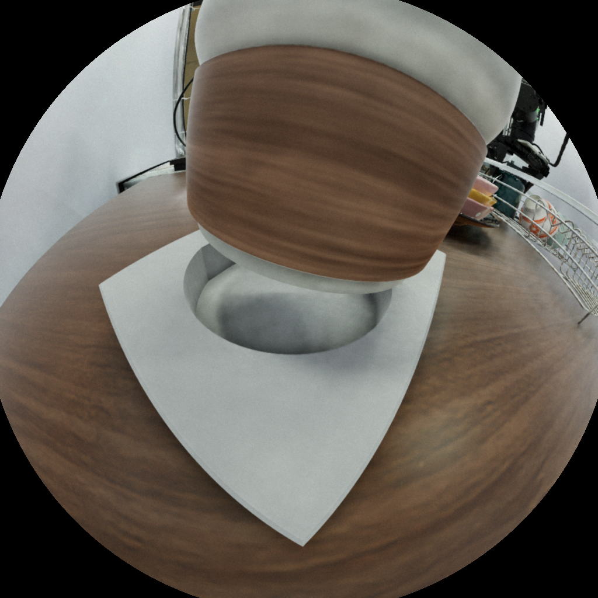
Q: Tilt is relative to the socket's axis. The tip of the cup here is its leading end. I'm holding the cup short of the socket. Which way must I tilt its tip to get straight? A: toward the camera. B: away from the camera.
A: A

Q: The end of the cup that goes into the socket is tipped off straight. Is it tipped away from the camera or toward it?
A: away

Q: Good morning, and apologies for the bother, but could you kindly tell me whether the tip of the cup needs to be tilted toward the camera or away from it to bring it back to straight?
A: Toward

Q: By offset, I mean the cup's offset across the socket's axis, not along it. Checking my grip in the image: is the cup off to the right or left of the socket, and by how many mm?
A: Right, 5.7 mm

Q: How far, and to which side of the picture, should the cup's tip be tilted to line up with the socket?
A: 8° to the right

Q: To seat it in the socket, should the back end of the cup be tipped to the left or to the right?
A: left
